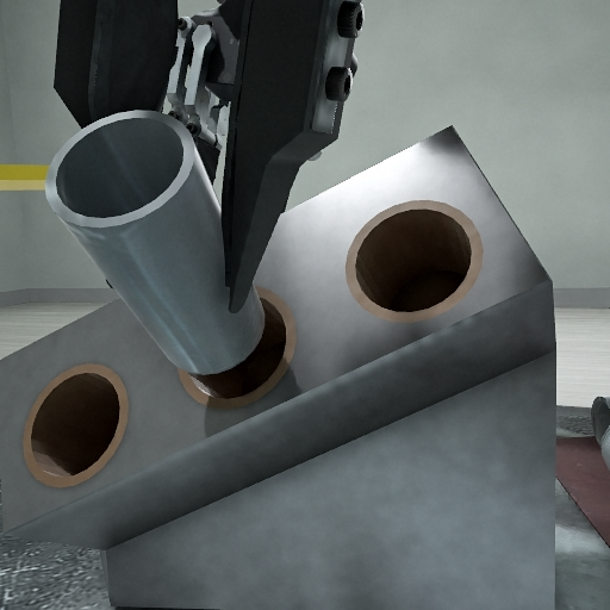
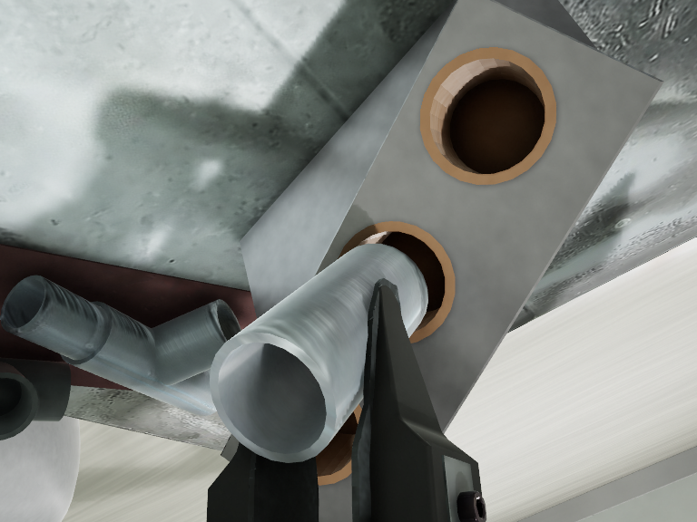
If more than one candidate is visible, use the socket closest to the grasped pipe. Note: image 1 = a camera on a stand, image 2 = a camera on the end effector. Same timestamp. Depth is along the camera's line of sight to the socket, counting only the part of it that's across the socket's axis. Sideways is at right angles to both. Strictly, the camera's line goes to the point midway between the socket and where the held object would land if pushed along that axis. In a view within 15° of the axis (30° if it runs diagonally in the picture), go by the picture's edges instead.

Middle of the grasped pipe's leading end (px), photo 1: (212, 325)
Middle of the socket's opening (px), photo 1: (234, 345)
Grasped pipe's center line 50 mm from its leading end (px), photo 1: (127, 179)
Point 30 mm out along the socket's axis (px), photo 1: (170, 292)
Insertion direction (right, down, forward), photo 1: [0.35, 0.42, 0.84]
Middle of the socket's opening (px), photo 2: (392, 283)
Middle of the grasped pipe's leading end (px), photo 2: (379, 292)
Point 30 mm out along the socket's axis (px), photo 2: (359, 304)
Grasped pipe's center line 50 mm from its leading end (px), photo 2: (279, 390)
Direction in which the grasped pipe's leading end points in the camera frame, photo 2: [0.39, -0.30, 0.87]
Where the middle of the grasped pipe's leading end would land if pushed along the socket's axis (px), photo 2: (391, 284)
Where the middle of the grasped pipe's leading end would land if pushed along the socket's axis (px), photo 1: (236, 345)

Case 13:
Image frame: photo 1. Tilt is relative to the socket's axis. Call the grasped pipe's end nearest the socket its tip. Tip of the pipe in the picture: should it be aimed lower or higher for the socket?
higher

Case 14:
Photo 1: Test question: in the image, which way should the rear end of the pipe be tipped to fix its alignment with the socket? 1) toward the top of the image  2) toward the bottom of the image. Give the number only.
2

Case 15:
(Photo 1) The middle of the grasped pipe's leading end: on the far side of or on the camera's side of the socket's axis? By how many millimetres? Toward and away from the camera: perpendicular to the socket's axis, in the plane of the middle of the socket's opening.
Camera's side, 0.4 mm

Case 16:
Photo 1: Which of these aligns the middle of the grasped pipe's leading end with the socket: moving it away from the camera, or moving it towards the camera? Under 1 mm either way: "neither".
neither

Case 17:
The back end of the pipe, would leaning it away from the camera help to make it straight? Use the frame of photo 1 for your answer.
Yes

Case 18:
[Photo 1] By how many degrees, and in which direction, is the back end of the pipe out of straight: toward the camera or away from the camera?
6°, toward the camera
